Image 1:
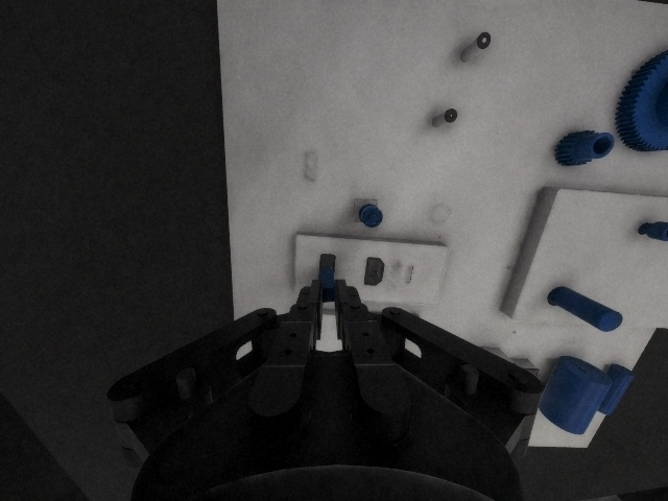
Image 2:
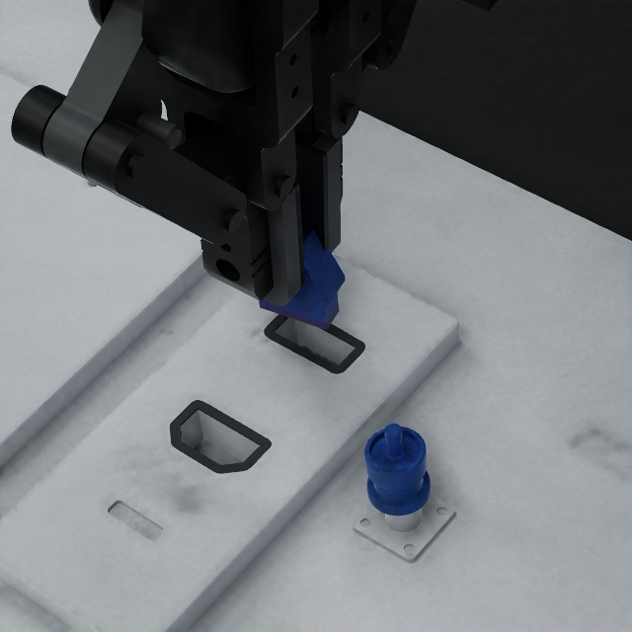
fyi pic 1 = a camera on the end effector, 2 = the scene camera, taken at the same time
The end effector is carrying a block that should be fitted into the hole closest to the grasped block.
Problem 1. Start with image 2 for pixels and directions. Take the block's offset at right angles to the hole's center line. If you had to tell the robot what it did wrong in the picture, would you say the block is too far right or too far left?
I'd say it's too far left.

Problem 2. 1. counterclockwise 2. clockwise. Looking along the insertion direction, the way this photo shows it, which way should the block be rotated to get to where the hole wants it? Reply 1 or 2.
2

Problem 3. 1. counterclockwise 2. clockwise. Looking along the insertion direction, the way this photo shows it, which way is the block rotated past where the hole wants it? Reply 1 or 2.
1

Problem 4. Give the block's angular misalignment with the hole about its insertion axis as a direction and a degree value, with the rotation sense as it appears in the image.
anticlockwise 11 deg

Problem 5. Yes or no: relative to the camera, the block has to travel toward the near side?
Yes

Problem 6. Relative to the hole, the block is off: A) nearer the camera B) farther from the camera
B
